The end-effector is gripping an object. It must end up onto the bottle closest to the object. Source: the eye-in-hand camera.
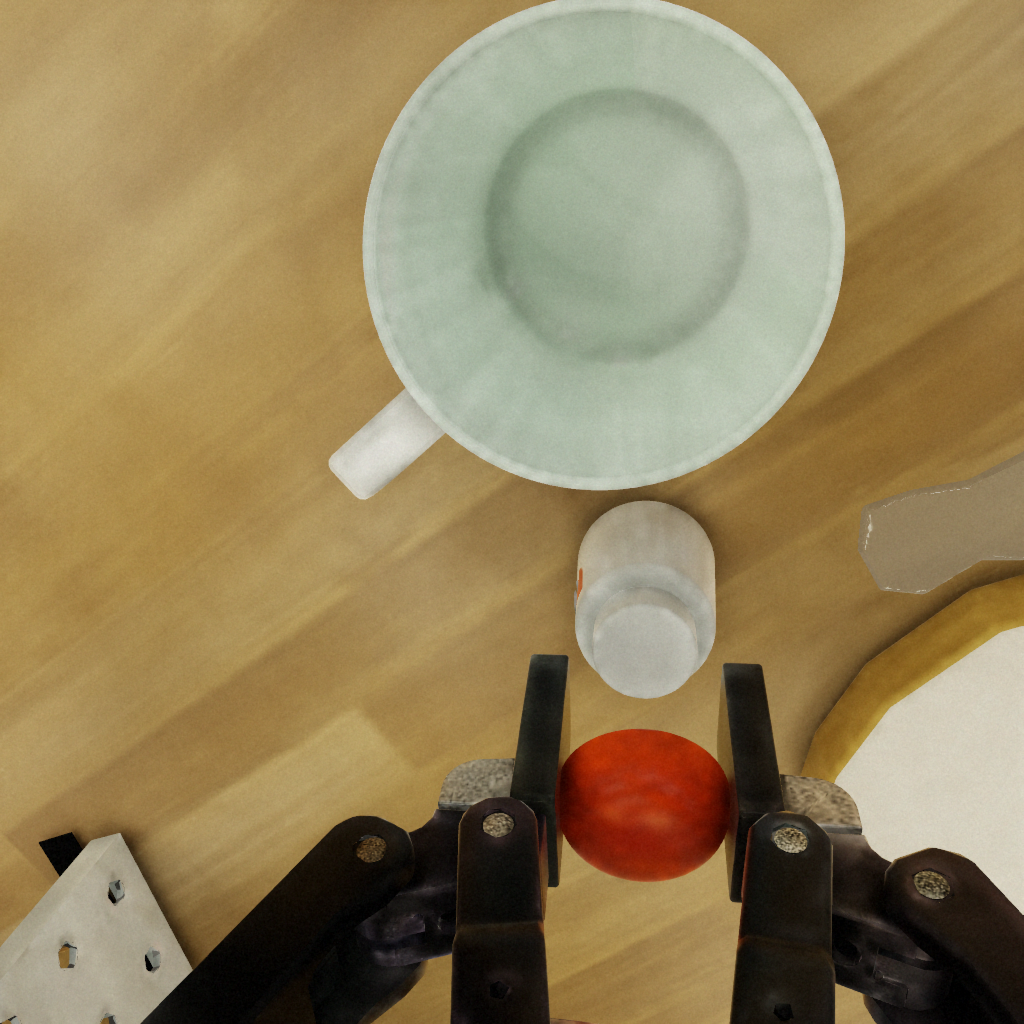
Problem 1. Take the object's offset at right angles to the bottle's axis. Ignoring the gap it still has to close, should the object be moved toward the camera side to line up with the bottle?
Yes

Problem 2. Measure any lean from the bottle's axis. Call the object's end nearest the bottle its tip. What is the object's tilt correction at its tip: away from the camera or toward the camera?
The tip needs 13° away from the camera.

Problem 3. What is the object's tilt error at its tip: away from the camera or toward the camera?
The tip is off by 13° toward the camera.
